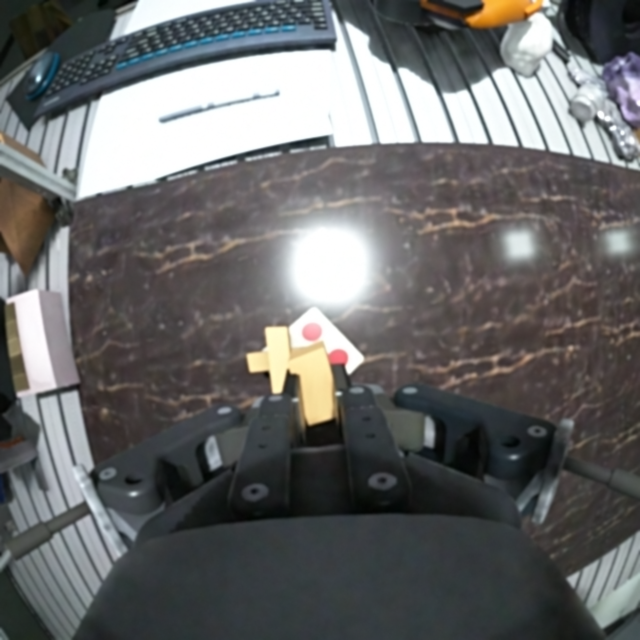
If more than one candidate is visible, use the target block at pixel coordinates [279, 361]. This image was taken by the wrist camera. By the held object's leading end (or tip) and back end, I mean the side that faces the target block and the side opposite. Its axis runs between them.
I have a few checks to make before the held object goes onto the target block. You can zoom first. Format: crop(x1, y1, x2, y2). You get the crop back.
crop(240, 290, 400, 450)
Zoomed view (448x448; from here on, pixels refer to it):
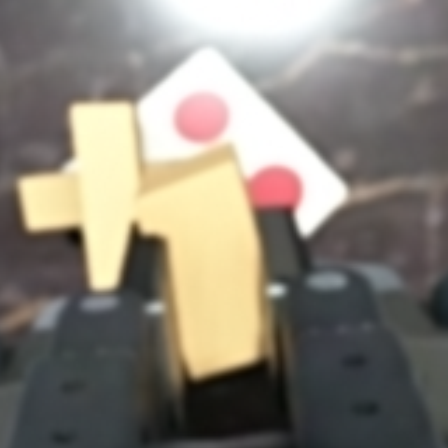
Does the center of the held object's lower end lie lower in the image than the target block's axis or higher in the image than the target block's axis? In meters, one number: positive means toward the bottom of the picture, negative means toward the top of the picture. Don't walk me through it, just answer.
0.0044
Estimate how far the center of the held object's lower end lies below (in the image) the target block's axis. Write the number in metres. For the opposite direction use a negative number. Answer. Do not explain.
0.0044
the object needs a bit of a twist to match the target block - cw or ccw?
cw
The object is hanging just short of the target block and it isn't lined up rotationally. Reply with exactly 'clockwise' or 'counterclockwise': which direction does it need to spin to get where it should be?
clockwise
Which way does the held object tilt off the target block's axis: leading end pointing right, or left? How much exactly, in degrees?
0°
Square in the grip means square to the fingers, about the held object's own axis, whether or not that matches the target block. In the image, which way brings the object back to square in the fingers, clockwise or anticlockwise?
clockwise
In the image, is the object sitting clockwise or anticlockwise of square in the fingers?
anticlockwise
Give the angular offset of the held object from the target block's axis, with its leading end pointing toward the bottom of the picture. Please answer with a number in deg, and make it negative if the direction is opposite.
-14
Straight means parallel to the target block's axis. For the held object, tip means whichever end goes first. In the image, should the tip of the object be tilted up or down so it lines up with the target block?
down
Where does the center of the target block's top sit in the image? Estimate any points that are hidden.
(111, 199)
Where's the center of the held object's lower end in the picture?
(213, 242)
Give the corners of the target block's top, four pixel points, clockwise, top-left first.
(71, 106), (130, 100), (151, 291), (92, 296)
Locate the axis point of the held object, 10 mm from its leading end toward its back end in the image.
(213, 264)
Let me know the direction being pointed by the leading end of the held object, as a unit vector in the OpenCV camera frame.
[0.00, -0.22, 0.98]
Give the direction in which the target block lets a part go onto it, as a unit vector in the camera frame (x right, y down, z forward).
[0.01, 0.02, 1.00]
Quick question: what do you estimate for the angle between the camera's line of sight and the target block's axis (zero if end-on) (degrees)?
10°
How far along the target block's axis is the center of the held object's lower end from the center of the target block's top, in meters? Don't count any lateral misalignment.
Can't tell exactly when looking along the axis: roughly 0.0240 to 0.0450 m. A look from the side would help.
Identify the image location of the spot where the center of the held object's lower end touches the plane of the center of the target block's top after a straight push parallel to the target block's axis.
(216, 220)
